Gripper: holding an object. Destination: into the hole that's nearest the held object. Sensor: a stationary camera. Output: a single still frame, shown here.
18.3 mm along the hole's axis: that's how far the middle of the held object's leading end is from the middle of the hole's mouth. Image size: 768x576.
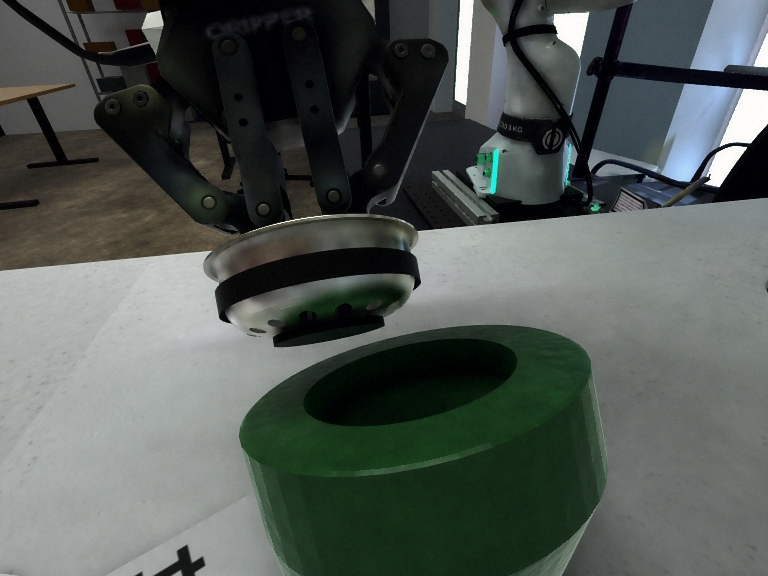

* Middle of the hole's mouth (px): (407, 372)
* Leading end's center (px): (330, 336)
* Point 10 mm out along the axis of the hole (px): (401, 346)
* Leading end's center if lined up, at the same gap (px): (396, 324)
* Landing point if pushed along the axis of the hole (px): (342, 381)

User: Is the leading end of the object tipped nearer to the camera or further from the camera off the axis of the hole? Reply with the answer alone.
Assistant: Nearer

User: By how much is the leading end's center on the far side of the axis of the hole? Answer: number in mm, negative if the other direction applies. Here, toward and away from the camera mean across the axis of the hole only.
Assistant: +9
